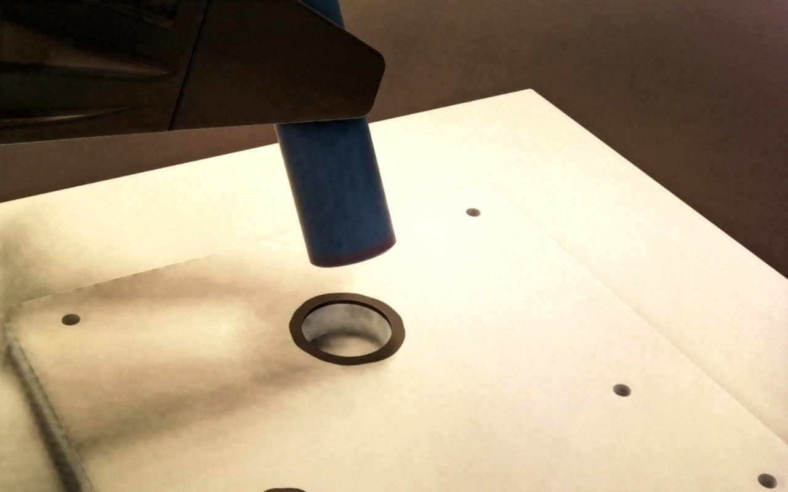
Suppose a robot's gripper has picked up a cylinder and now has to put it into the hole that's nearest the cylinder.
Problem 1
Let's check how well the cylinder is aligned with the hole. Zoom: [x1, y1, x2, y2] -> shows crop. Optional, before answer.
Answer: [130, 40, 490, 400]
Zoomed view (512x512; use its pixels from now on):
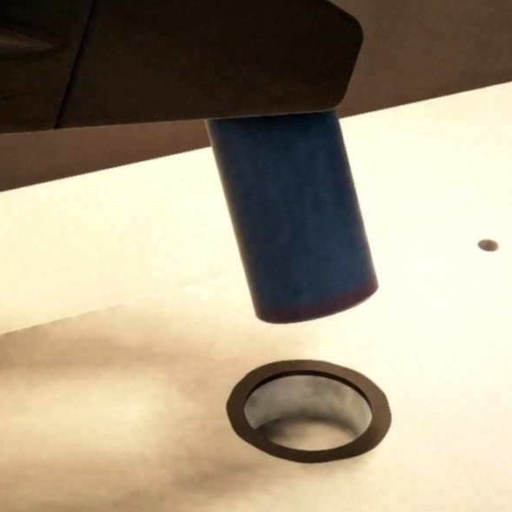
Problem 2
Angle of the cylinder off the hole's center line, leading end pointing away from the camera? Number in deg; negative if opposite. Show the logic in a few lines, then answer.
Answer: If it were straight, the cylinder would be seen about 55° from end-on
It's seen about 76° from end-on
Its rear end leans 76 - 55 = 21° further from the camera, so its leading end points nearer to the camera
Answer: -21
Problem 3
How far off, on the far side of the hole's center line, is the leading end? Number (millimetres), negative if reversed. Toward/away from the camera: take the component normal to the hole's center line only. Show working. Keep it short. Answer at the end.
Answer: Leading end at (318, 303), hole at (308, 409)
Gap along the axis ≈ 18.3 mm
Pushed straight in, it lands at (309, 416)
Its miss has a component of 7.2 px nearer to the camera
Scale that way ≈ 4.71 px/mm
Offset = 7.2 / 4.71 = 1.5 mm
Answer: -1.5
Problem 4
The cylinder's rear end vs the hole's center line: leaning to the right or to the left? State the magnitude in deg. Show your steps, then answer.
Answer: Leading end at (318, 303)
20 mm back along its center line: (279, 151)
If it were straight, that would be at (328, 167)
The difference has a component of 50.1 px to the left
At about 8.21 px/mm, that's 50.1 / 8.21 = 6.1 mm
Its rear end leans asin(6.1 / 20) = 18° that way, so its leading end points to the right
Answer: 18 degrees left
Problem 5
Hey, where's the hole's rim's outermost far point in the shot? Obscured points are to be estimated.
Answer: (311, 369)
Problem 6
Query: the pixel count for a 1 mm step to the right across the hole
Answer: 7.5
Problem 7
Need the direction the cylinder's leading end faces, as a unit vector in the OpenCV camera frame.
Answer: [0.23, 0.94, 0.25]
